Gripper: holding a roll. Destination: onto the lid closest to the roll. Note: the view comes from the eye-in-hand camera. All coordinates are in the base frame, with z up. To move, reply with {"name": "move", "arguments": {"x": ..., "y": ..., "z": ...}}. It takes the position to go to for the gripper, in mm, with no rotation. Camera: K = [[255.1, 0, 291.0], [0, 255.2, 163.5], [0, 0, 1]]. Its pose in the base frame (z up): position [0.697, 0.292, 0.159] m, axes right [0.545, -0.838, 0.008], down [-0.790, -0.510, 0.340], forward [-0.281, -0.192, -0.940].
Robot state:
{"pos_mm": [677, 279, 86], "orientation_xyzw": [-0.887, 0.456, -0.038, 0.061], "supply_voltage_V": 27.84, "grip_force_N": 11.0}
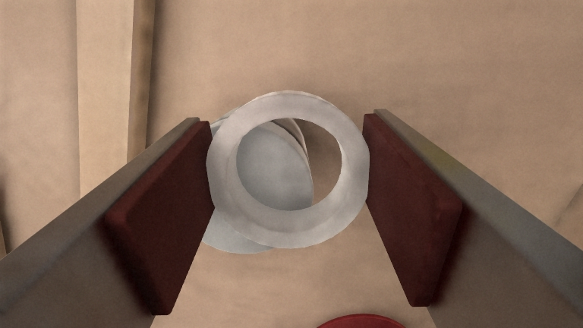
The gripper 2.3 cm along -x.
{"name": "move", "arguments": {"x": 654, "y": 279, "z": 86}}
